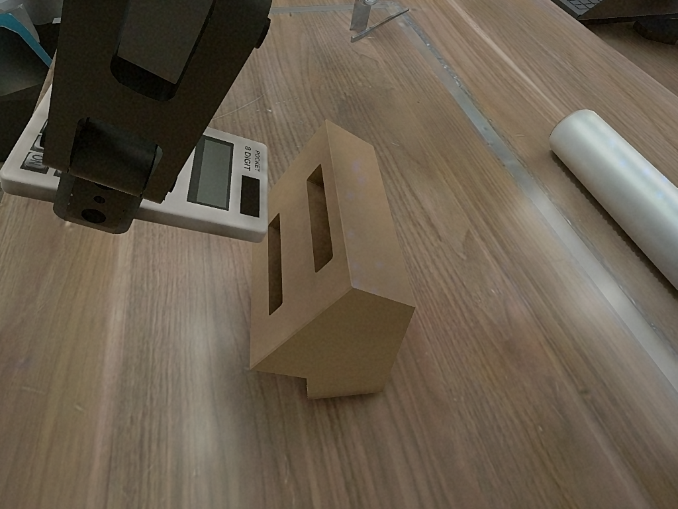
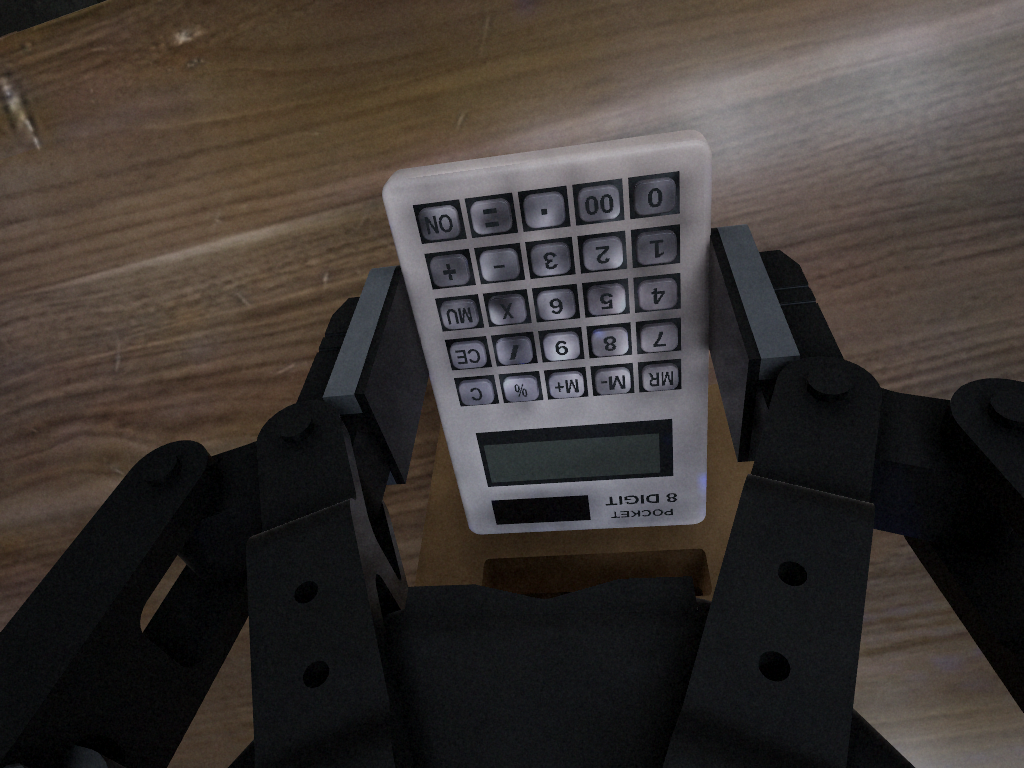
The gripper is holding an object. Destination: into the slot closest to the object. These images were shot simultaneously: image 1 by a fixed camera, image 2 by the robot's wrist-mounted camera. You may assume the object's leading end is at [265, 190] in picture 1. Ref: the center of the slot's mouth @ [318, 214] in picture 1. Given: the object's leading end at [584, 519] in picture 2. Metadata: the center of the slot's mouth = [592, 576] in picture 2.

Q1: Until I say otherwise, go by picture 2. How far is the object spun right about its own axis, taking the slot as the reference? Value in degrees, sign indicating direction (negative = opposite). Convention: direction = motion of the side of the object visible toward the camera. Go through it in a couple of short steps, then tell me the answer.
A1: Across its leading end, its midline runs from [473, 525] to [702, 513]
Matched to the slot, that would run from [473, 525] to [701, 513]
So it's rolled about 0°
So: 0

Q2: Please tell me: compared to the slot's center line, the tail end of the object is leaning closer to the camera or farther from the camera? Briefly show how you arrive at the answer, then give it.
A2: Leading end at [584, 519]
50 mm back along its center line: [561, 339]
If it were straight, that would be at [561, 369]
The difference has a component of 32.2 px farther from the camera
At about 3.51 px/mm, that's 32.2 / 3.51 = 9.2 mm
Its tail end leans asin(9.2 / 50) = 11° that way, so its leading end points closer to the camera
So: farther

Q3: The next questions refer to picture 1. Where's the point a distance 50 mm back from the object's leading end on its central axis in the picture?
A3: [140, 158]

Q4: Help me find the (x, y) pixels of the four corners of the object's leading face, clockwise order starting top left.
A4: [268, 144], [268, 232], [262, 244], [263, 157]

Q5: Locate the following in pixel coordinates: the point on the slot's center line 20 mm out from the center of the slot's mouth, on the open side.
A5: [281, 198]

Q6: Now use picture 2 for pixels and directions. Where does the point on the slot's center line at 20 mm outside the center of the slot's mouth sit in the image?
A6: [586, 536]

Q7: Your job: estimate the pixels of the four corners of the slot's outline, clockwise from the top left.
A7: [484, 559], [704, 548], [713, 595], [480, 604]

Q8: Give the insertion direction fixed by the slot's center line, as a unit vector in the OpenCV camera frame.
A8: [0.17, 0.70, 0.69]

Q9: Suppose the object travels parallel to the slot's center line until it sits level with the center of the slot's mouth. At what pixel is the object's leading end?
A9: [593, 577]

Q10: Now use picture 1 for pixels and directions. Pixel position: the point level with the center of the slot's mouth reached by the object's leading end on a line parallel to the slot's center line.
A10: [318, 213]

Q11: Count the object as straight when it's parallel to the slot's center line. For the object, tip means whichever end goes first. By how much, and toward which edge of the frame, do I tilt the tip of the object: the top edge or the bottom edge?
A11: 8° toward the bottom edge

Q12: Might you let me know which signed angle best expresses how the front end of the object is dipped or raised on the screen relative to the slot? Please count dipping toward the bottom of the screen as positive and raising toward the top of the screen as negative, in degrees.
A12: -8°
